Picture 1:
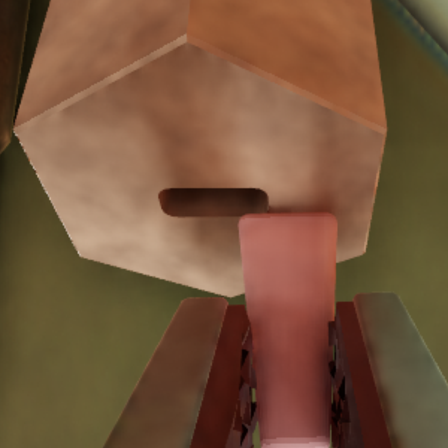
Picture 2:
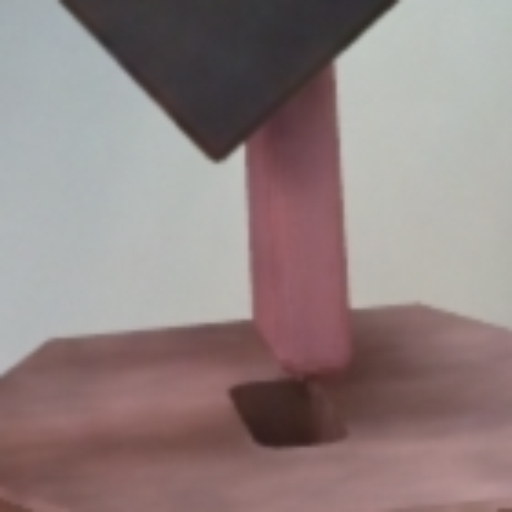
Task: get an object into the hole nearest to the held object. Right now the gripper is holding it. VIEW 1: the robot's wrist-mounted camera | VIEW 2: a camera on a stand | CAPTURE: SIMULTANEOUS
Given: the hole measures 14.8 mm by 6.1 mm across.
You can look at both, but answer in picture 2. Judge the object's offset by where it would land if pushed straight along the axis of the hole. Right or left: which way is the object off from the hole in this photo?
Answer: It's off to the right.
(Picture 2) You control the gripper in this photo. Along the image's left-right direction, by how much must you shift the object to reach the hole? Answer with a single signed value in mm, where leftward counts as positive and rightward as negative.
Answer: +1 mm
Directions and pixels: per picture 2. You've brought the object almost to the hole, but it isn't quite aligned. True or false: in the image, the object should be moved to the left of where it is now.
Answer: True
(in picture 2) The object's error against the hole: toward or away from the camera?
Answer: Away
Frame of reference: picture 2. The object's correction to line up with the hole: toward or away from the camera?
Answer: Toward
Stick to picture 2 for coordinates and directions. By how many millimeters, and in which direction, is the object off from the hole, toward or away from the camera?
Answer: 10 mm away from the camera
